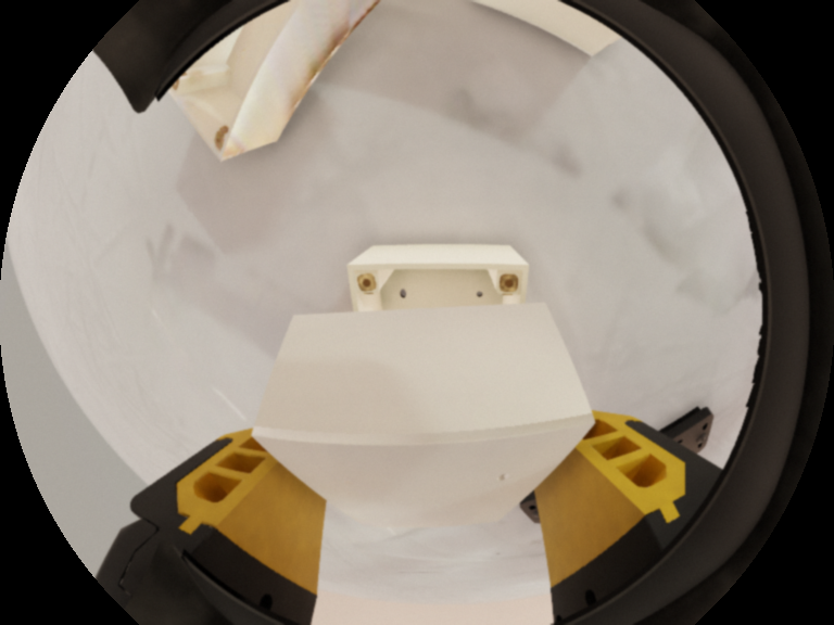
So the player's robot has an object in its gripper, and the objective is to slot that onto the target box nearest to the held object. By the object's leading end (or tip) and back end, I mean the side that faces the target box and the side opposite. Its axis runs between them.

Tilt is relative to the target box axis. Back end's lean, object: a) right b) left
a

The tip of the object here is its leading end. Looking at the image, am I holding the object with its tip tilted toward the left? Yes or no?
Yes

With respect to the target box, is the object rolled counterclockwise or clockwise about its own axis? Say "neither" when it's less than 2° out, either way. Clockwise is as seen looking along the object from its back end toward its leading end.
neither

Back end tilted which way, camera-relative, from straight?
Away from the camera.

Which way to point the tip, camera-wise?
Away from the camera.

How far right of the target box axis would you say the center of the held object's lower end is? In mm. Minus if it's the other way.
-3.3

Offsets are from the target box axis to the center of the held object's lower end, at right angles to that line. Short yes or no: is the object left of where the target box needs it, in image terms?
Yes

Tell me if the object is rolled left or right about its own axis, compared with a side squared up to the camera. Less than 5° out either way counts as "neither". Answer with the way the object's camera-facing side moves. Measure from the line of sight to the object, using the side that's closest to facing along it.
neither

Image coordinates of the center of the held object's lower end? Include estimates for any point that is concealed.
(425, 418)

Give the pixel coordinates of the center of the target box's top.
(437, 383)

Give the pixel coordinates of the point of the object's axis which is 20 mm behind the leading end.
(427, 465)

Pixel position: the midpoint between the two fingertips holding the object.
(425, 422)

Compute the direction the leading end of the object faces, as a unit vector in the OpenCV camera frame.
[-0.01, -0.64, 0.77]

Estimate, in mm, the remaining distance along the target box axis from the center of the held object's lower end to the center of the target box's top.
21.9 mm

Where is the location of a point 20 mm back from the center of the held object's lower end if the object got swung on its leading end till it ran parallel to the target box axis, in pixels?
(420, 459)

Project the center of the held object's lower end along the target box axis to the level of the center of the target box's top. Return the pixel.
(430, 382)
